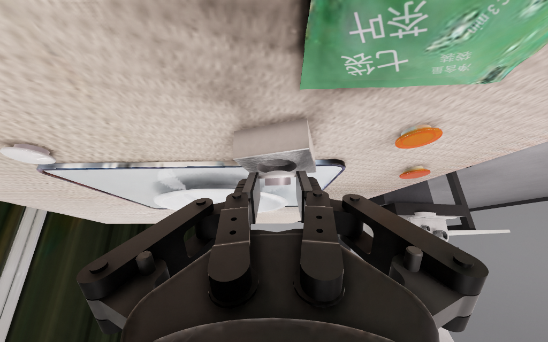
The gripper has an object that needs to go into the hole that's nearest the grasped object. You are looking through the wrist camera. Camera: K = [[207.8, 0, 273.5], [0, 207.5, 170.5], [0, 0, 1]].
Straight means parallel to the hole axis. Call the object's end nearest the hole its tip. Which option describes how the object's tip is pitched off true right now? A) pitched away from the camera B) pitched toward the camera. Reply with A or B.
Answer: B
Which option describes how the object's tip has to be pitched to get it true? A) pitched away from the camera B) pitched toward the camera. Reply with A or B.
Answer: A
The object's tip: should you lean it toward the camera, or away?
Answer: away
